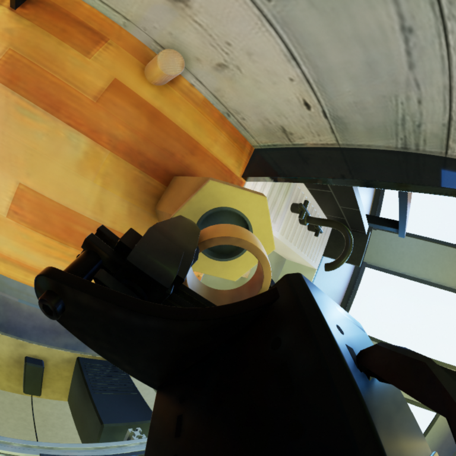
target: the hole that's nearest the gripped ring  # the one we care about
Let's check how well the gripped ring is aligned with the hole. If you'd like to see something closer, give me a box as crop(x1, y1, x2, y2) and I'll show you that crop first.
crop(120, 120, 340, 340)
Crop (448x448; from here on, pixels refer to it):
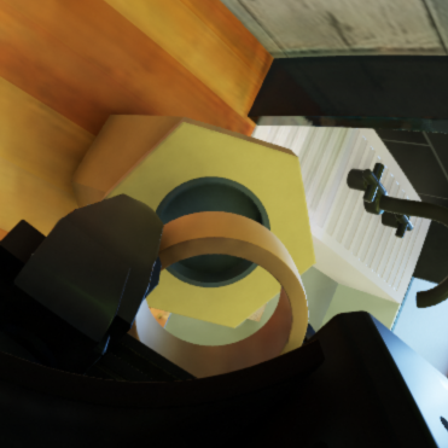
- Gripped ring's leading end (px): (212, 290)
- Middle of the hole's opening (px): (210, 234)
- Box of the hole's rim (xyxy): [156, 182, 264, 282]
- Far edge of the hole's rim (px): (213, 282)
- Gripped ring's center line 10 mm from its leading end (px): (213, 312)
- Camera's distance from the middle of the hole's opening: 17.7 cm
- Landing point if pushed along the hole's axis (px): (208, 201)

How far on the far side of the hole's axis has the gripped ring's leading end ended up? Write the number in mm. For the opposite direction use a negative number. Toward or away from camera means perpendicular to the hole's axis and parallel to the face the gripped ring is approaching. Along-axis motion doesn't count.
-13

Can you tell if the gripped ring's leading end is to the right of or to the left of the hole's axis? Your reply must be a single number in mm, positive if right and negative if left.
0
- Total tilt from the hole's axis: 1 degree
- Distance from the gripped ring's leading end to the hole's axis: 13 mm
